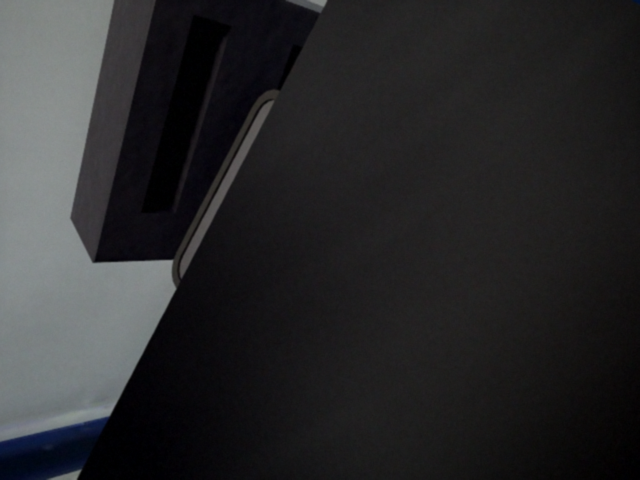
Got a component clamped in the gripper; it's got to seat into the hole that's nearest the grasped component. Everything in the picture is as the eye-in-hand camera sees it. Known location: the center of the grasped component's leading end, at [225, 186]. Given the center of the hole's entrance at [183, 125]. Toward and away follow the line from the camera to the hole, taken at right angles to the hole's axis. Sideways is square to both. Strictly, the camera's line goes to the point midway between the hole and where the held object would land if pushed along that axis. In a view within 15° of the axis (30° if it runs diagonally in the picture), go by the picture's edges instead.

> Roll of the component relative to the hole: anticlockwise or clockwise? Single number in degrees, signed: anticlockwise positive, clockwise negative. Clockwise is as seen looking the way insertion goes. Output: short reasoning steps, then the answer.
Across its leading end, its midline runs from [183, 266] to [271, 100]
Matched to the hole, that would run from [202, 266] to [252, 93]
So it's rolled about 14° clockwise
Answer: -14
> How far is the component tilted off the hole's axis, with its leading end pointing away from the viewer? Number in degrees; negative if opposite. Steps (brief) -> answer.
If it were straight, the component would be seen about 41° from end-on
It's seen about 41° from end-on
Its back end leans 41 - 41 = 0°
Answer: 0
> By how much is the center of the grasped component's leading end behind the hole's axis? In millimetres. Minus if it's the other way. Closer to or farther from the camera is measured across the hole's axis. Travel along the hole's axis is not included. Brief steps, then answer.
Leading end at [225, 186], hole at [183, 125]
Gap along the axis ≈ 35.1 mm
Pushed straight in, it lands at [185, 141]
Its miss has a component of 13.4 px away from the viewer
Scale that way ≈ 2.24 px/mm
Offset = 13.4 / 2.24 = 6.0 mm
Answer: 6.0
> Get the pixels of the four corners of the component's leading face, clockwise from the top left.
[259, 93], [282, 106], [196, 268], [170, 263]
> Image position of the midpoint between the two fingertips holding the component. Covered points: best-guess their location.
[427, 366]
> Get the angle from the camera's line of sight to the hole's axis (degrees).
34°
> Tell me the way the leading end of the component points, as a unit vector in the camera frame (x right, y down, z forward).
[-0.60, -0.51, 0.62]
